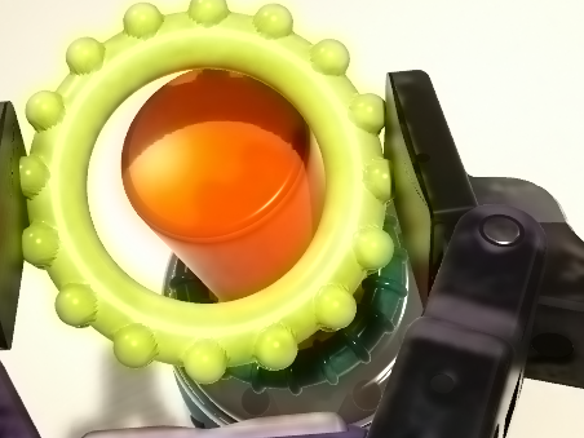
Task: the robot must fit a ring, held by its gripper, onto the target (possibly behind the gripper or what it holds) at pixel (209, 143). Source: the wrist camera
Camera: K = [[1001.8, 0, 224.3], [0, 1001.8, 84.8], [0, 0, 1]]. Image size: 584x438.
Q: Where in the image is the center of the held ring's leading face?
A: (207, 189)
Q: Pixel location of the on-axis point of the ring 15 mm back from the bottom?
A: (205, 176)
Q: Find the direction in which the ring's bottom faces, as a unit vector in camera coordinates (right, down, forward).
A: [0.01, 0.24, 0.97]
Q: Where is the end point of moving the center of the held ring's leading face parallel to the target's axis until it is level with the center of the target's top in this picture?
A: (227, 216)
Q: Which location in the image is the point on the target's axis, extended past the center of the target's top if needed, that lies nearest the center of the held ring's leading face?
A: (189, 112)
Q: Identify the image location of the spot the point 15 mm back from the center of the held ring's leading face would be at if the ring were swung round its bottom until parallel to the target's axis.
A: (182, 153)
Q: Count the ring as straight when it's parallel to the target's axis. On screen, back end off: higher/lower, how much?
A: Lower, 16°
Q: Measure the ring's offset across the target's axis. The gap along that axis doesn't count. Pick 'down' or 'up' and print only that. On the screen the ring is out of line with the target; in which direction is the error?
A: down
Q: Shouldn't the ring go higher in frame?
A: Yes
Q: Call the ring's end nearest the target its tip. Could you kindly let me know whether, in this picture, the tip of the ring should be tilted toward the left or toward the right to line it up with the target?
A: The tip should be tilted toward the right.
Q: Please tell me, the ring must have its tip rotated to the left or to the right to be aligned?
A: To the right.
